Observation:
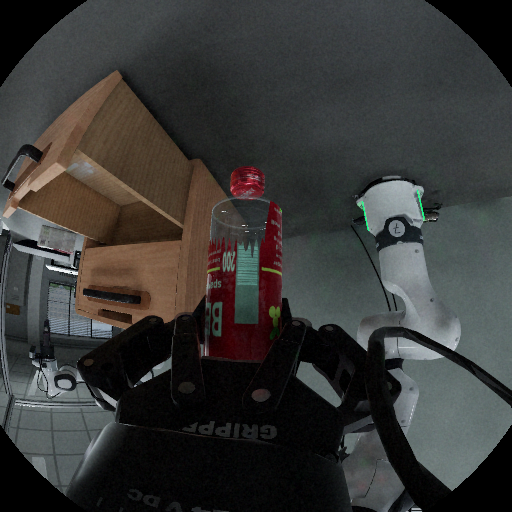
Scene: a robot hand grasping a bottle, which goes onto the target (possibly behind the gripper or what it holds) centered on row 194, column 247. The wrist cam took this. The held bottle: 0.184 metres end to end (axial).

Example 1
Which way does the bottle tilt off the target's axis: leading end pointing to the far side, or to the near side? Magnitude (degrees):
Far side, 3°

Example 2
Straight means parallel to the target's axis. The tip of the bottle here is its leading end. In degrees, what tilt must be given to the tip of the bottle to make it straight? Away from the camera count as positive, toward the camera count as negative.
-3°
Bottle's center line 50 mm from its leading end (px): x=244, y=273
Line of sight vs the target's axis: 60°
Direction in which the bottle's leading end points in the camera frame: [0.02, -0.96, 0.29]
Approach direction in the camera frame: [0.02, -0.97, 0.23]
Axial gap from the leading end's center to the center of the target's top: 14.2 mm
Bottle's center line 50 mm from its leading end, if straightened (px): x=244, y=274
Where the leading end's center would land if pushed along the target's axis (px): x=247, y=194
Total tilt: 3°
